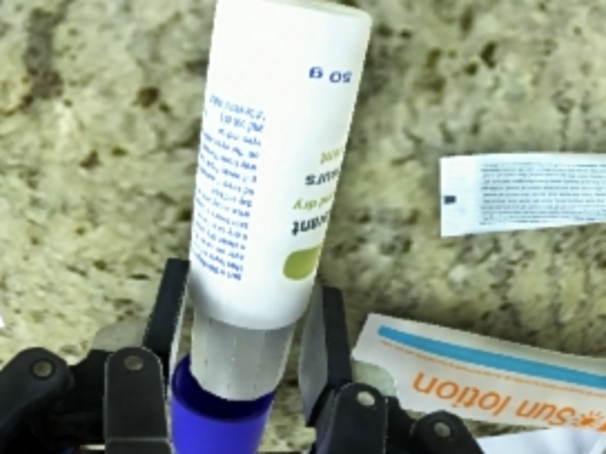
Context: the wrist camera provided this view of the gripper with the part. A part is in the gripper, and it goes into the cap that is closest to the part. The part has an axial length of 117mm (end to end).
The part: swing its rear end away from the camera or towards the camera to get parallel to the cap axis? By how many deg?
1° away
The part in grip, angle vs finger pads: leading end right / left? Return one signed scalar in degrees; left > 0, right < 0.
-4
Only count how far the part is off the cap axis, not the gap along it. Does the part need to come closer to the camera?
Yes.
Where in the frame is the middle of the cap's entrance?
x=224, y=381
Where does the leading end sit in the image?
x=236, y=364
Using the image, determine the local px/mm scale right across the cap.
2.9
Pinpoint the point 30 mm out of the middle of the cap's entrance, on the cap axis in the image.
x=234, y=316
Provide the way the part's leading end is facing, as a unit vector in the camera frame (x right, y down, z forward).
[-0.15, 0.80, 0.58]
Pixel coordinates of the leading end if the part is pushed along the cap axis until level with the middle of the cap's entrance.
x=234, y=378
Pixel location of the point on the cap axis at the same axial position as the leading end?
x=226, y=367
